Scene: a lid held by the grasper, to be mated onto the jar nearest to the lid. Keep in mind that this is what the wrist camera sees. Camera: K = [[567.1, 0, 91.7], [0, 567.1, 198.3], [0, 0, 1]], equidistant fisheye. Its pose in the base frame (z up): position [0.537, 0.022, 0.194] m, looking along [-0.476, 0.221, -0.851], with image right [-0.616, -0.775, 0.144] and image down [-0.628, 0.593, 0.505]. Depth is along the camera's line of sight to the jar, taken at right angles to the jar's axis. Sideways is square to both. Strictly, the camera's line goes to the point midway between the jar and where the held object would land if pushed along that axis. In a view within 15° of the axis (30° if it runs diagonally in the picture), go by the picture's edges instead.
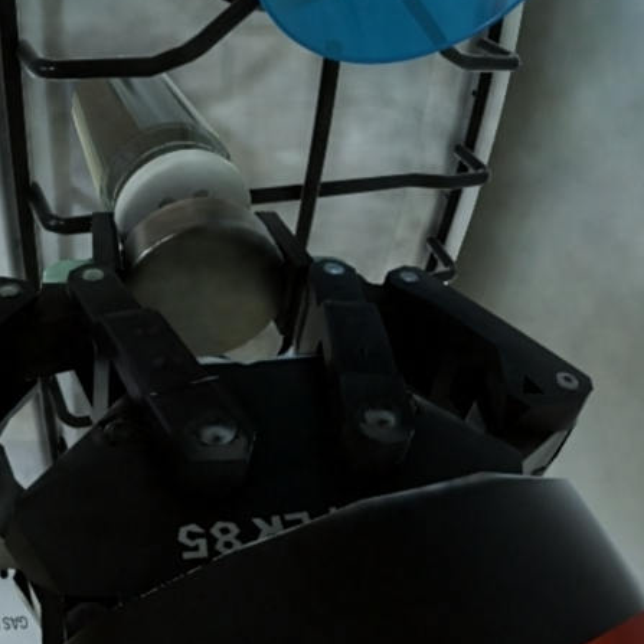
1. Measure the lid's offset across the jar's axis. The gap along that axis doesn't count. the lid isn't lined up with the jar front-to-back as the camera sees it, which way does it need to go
forward, toward the camera

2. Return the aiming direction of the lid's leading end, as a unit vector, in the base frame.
[-0.11, -0.05, -0.99]

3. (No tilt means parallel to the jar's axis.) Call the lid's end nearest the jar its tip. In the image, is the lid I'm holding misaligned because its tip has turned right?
Yes

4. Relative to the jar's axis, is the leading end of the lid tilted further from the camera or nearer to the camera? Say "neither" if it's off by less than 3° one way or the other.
Further

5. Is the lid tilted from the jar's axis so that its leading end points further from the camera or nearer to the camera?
Further

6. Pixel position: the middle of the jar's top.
[187, 221]

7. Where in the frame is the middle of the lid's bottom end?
[195, 267]

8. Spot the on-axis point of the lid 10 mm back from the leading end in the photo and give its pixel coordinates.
[203, 289]

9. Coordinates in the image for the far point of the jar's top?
[210, 268]

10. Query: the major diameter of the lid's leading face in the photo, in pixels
159

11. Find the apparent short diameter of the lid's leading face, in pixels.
128

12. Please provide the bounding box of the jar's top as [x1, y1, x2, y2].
[118, 158, 251, 277]

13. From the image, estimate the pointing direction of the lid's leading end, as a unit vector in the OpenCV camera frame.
[-0.03, -0.46, 0.89]

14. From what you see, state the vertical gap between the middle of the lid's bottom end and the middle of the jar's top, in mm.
10.2

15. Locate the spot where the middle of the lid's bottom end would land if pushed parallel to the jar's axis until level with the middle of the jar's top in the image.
[185, 245]
